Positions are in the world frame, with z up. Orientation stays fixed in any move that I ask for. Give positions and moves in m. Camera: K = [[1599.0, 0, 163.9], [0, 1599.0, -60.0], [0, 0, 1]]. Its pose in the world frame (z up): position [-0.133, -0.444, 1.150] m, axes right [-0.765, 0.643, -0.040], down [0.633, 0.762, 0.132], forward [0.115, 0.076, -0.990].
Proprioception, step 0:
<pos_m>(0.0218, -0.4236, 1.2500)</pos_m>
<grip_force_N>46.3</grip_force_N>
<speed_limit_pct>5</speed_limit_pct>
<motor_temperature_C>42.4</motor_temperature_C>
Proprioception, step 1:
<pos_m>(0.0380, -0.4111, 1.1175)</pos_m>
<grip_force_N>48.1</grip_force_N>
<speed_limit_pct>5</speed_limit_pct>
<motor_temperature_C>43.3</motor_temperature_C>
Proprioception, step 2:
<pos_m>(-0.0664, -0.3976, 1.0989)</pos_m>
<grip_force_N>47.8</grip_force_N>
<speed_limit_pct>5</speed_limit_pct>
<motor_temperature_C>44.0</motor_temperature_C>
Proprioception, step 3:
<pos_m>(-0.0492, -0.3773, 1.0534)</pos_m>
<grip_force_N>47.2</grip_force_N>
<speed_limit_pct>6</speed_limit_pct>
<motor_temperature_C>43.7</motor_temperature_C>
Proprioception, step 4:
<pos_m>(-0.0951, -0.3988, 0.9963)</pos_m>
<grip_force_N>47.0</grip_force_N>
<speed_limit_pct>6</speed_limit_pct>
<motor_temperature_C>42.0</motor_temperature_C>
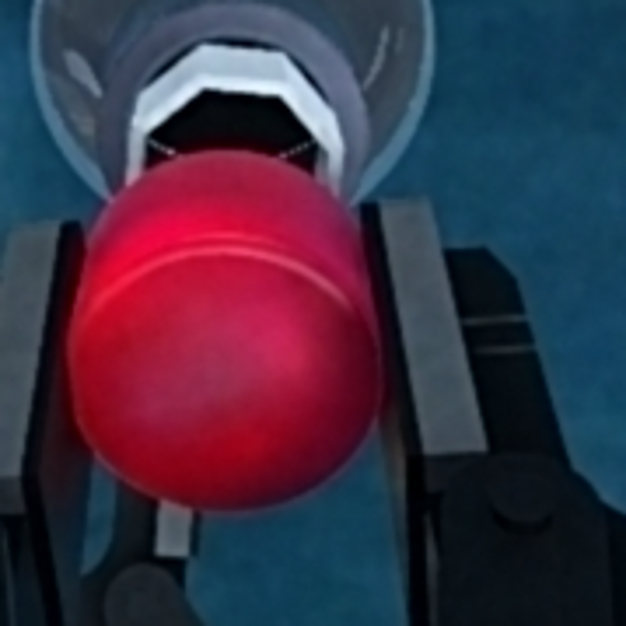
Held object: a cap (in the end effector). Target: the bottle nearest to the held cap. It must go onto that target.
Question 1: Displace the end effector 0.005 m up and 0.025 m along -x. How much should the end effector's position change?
(-0.0250, 0.0000, 0.0050)
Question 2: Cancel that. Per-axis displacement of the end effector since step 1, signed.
(-0.1331, 0.0123, -0.1212)
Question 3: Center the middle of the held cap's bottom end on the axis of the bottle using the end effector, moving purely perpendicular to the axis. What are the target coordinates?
(-0.1013, -0.4053, 0.9963)
